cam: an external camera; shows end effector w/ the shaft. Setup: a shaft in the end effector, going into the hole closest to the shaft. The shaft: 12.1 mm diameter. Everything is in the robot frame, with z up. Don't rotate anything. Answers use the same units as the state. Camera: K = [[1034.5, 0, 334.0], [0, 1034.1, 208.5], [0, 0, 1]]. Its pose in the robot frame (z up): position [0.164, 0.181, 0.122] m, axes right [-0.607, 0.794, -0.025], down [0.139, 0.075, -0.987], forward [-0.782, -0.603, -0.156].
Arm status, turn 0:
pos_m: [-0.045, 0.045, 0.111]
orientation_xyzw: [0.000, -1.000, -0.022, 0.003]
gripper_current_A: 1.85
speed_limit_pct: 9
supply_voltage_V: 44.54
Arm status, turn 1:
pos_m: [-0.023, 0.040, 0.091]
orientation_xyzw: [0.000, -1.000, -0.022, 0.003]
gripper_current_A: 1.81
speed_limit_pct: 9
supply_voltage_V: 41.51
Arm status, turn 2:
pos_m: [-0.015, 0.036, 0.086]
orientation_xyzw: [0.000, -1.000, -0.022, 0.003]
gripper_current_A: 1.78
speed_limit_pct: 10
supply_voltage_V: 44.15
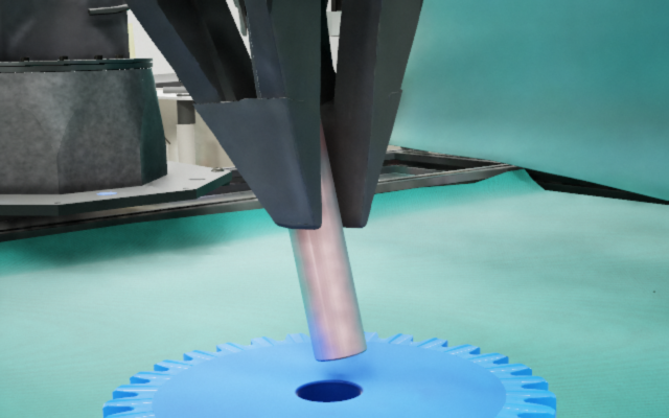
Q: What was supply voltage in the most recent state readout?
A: 44.15 V

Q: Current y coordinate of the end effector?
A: 0.036

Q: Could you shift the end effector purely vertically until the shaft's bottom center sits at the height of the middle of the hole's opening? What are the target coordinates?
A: [-0.015, 0.036, 0.080]
